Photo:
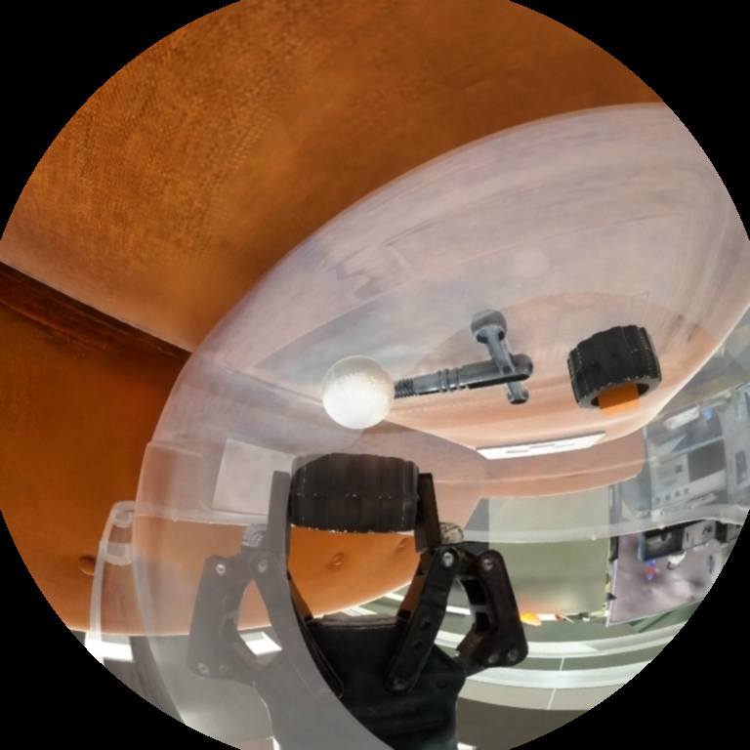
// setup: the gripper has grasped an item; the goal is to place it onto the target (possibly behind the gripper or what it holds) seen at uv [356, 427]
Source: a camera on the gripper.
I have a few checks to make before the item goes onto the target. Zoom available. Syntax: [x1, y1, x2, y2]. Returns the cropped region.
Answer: [280, 390, 450, 560]
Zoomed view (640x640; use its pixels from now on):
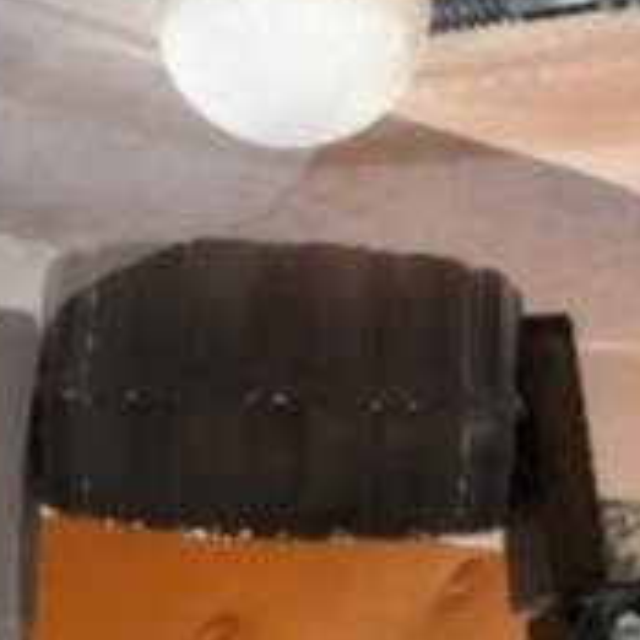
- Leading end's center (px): (283, 286)
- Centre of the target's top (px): (287, 142)
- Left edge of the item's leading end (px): (51, 269)
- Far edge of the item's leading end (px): (282, 319)
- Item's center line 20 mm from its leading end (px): (277, 438)
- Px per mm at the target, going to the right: 7.8
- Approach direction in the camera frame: [0.01, -0.92, 0.40]
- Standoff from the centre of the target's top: 18 mm
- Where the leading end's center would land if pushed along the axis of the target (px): (287, 152)
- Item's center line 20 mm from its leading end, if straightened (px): (279, 438)
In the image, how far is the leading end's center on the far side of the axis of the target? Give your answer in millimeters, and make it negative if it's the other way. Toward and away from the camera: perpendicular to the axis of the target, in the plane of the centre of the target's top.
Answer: 6
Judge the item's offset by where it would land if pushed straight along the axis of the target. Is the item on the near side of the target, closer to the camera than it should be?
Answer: No
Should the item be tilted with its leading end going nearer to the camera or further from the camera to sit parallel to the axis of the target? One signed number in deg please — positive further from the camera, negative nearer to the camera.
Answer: -5.4
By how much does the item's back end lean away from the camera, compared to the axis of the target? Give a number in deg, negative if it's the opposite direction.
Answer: -5.4
